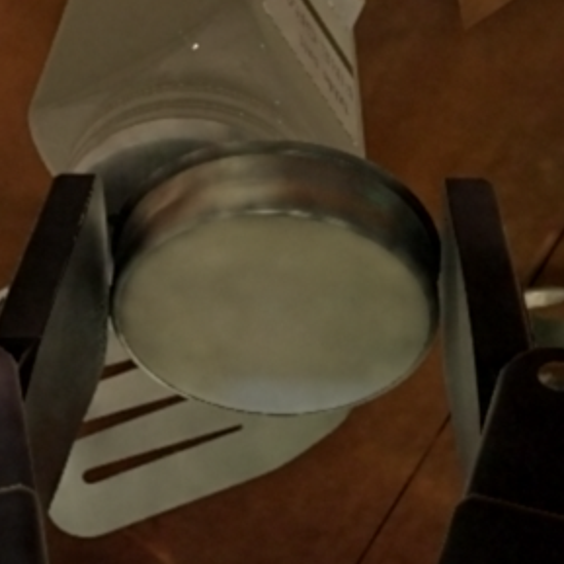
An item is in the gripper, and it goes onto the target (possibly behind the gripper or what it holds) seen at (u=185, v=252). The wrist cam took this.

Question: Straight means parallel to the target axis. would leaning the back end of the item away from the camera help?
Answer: no

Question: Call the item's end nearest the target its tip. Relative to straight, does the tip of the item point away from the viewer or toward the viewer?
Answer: toward

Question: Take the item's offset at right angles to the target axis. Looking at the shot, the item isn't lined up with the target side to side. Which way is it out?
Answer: Right

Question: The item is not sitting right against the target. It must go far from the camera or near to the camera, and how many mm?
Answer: Far from the camera, by 6.2 mm.

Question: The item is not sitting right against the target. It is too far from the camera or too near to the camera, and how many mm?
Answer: Too near to the camera, by 6.2 mm.
